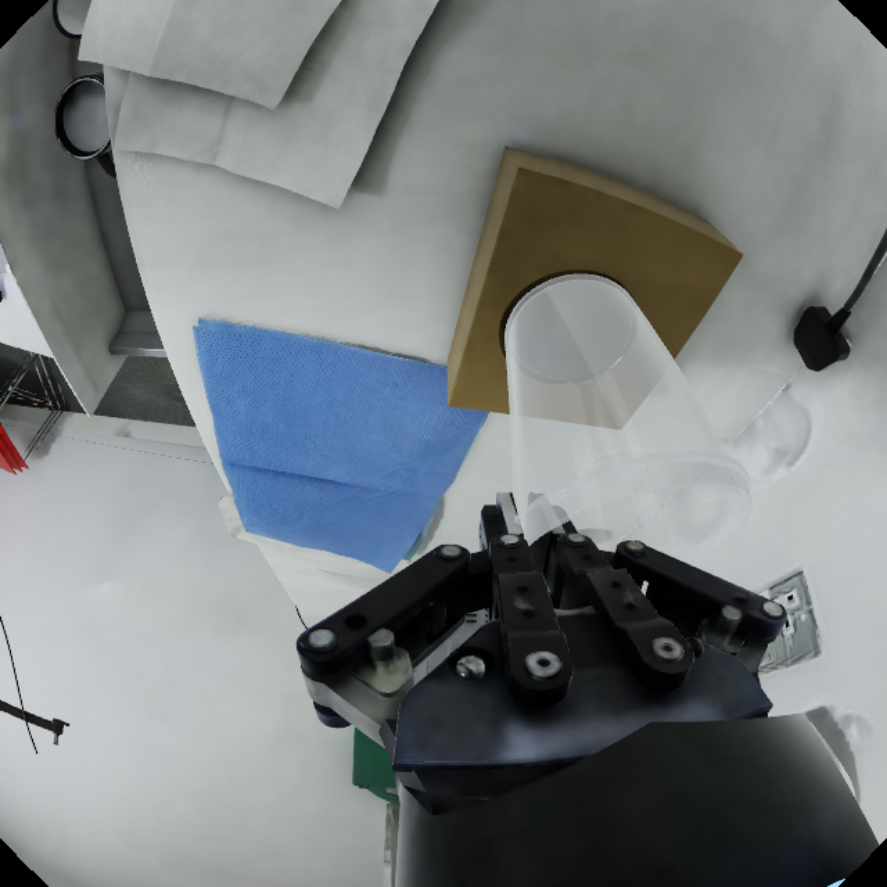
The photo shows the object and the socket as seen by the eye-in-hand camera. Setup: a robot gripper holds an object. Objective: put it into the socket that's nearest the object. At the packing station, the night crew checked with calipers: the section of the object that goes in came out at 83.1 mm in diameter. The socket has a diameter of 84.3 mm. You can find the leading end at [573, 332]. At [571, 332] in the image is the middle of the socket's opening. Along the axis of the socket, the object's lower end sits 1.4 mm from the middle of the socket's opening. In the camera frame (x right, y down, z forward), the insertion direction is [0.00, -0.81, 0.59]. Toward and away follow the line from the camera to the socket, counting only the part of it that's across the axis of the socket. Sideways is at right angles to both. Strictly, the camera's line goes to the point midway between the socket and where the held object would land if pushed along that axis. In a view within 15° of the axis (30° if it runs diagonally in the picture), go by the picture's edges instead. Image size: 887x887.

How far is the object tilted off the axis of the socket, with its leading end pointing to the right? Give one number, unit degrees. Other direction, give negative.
0
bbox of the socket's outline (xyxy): [498, 269, 639, 383]
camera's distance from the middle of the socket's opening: 24.1 cm
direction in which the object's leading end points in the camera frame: [0.00, -0.80, 0.60]
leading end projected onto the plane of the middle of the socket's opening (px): [572, 331]
